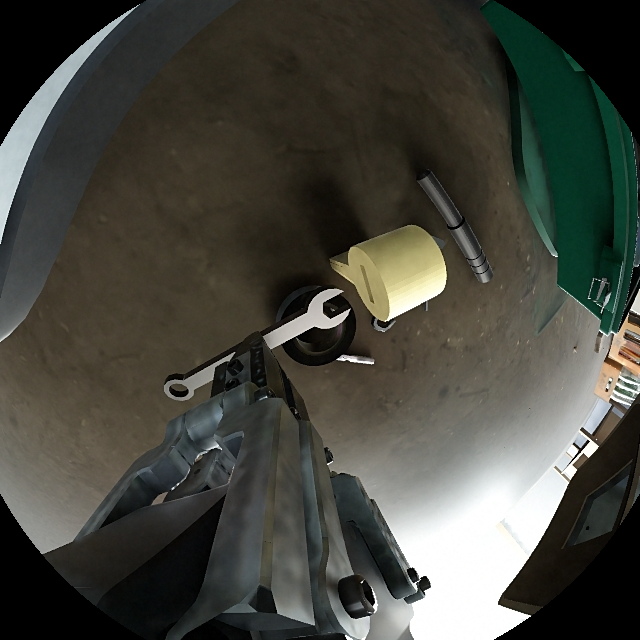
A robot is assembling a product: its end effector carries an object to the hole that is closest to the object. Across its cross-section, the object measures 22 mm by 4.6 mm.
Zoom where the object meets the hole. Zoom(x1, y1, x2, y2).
zoom(220, 210, 420, 410)
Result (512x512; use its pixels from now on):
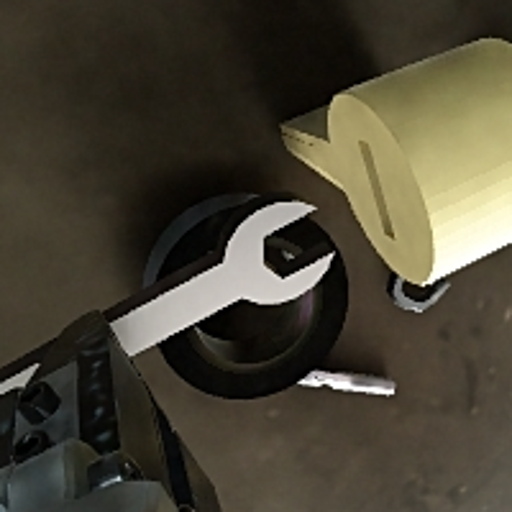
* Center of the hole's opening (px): [377, 190]
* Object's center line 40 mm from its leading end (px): [133, 325]
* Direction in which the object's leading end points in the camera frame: [0.88, -0.47, 0.03]
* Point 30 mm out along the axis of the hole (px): [246, 250]
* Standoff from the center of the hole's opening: 16.1 mm
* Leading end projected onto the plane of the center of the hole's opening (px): [393, 192]
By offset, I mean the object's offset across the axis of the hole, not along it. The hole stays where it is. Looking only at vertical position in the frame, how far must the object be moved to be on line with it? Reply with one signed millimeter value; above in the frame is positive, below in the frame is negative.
+1.6 mm
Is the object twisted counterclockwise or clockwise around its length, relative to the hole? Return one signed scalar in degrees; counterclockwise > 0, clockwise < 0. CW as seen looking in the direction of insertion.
-11
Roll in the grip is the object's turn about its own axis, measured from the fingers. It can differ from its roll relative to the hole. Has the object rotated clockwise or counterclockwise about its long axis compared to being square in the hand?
Clockwise
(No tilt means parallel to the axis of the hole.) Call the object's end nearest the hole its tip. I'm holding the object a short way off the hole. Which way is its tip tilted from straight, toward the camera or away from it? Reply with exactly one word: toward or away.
toward
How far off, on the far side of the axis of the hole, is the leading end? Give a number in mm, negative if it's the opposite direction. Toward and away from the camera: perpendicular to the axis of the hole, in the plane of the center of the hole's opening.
-8.5
